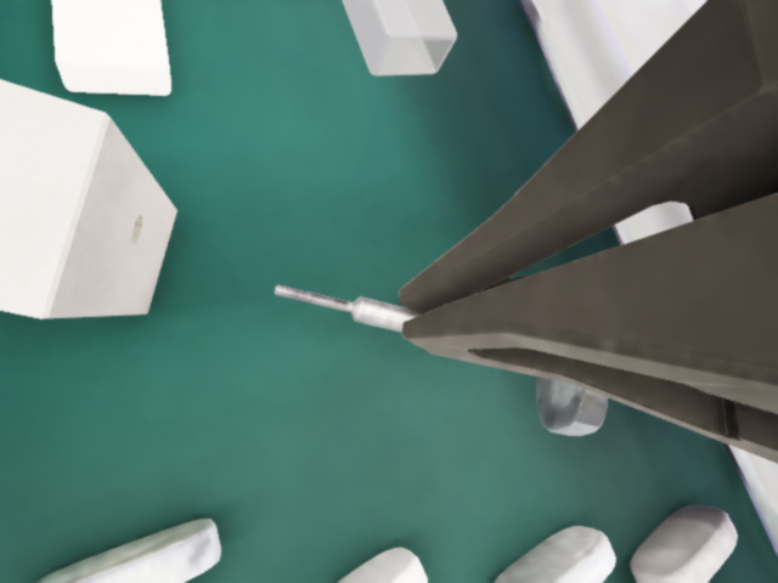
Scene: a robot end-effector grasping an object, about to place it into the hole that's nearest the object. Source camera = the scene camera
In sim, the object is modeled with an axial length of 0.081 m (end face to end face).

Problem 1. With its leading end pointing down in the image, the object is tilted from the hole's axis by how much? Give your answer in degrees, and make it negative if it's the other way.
1
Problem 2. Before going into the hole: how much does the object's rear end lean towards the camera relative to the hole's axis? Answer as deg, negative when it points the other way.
1
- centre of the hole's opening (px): [137, 230]
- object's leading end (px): [274, 289]
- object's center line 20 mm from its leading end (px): [360, 309]
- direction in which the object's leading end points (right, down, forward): [-0.94, -0.24, -0.24]
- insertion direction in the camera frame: [-0.93, -0.25, -0.26]
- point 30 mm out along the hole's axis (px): [281, 267]
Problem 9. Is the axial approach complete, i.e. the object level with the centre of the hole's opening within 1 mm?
no
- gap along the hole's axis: 30 mm
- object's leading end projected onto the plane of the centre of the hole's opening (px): [131, 253]
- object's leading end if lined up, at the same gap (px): [280, 267]
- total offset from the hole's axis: 5 mm
